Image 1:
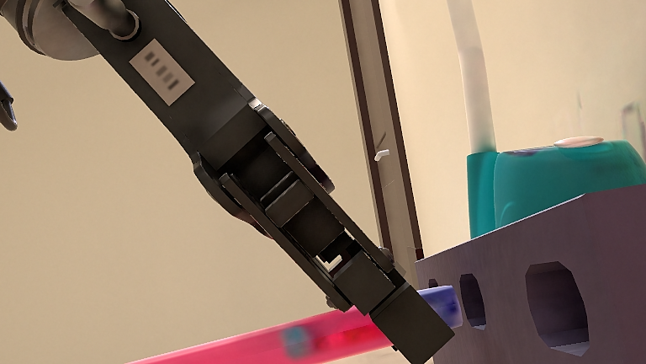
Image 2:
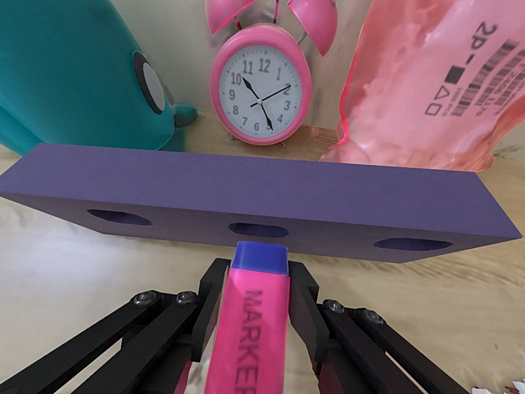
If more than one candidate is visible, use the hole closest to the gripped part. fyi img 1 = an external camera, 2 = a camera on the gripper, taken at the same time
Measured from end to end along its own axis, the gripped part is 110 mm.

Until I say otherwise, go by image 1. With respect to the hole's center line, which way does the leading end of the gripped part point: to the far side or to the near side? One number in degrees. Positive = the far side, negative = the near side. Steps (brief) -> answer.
If it were straight, the gripped part would be seen about 79° from end-on
It's seen about 80° from end-on
Its tail end leans 80 - 79 = 1° to the far side, so its leading end points to the near side
=> -1

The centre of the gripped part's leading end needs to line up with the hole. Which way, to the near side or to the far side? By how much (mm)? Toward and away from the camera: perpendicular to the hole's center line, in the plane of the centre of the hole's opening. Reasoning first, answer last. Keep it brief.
Image 1: leading end at [452, 304], hole at [471, 300]
Image 2: leading end at [262, 245], hole at [258, 230]
Let g be the gap along the axis, d the offset away from image 1's camera, and s the offset downward in image 1
s ≈ 0.3 mm
In image 1 it looks 6.0 mm out along the axis: 0.98 g + 0.22 d = 6.0
In image 2 it looks 2.5 mm across the axis (right is positive): -0.99 d + 0.12 s = 2.5
Solving: g = 6.7 mm, d = -2.5 mm
=> Far side, 2.5 mm

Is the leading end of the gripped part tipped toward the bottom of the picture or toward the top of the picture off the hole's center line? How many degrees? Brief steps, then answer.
Leading end at [452, 304]
50 mm back along its center line: [298, 339]
If it were straight, that would be at [297, 330]
The difference has a component of 8.6 px toward the bottom of the picture
At about 3.27 px/mm, that's 8.6 / 3.27 = 2.6 mm
Its tail end leans asin(2.6 / 50) = 3° that way, so its leading end points toward the top of the picture
=> Up, 3°

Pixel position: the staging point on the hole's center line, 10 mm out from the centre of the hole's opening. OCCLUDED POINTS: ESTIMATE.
[441, 306]

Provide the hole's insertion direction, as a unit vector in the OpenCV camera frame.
[0.99, -0.16, 0.00]

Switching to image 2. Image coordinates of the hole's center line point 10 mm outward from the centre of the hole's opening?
[255, 252]

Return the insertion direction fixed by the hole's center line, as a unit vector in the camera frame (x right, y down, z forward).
[0.10, -0.85, 0.51]

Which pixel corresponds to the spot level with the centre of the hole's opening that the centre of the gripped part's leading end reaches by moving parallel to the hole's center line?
[263, 231]

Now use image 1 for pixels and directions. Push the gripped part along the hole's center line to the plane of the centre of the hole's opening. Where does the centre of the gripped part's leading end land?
[473, 301]

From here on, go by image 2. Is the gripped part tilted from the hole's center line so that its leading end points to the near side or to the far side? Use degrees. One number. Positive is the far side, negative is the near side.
-3

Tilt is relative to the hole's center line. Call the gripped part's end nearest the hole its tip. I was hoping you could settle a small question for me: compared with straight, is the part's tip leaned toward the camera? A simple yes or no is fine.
Yes
